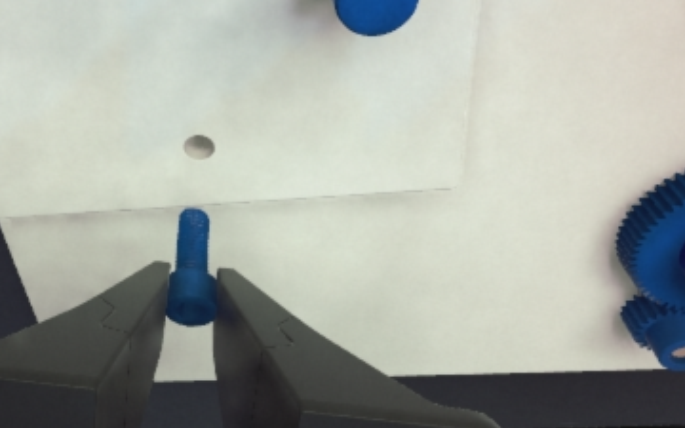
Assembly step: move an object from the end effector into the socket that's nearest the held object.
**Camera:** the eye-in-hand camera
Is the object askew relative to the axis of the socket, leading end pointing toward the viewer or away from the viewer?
toward
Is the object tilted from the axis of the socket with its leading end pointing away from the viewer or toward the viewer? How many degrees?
toward, 6 deg
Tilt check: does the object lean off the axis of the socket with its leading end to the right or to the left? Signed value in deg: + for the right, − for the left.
-1
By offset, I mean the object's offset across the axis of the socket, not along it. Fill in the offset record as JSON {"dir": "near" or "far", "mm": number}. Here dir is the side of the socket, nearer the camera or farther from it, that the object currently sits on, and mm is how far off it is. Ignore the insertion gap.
{"dir": "far", "mm": 1.8}
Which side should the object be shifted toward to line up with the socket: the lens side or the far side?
the lens side
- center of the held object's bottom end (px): (194, 217)
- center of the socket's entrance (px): (198, 148)
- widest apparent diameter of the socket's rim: 30 px
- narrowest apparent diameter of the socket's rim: 24 px
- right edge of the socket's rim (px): (214, 149)
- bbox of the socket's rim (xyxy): [183, 135, 214, 160]
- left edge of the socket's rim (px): (183, 147)
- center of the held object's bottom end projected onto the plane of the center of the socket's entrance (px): (198, 152)
